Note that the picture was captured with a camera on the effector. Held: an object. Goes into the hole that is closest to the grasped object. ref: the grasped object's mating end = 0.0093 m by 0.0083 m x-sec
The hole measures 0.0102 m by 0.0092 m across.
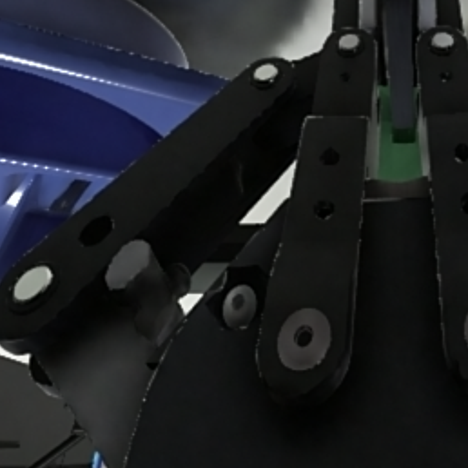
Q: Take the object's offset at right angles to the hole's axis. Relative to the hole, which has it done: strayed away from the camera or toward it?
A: away
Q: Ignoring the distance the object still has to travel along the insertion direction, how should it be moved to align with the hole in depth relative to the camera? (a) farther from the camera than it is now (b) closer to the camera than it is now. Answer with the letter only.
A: b
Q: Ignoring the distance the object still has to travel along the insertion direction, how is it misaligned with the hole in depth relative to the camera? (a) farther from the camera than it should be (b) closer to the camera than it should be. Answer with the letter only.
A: a
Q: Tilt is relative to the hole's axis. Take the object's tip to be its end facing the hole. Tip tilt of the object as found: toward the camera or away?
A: As found, the tip is tilted 8° toward the camera.
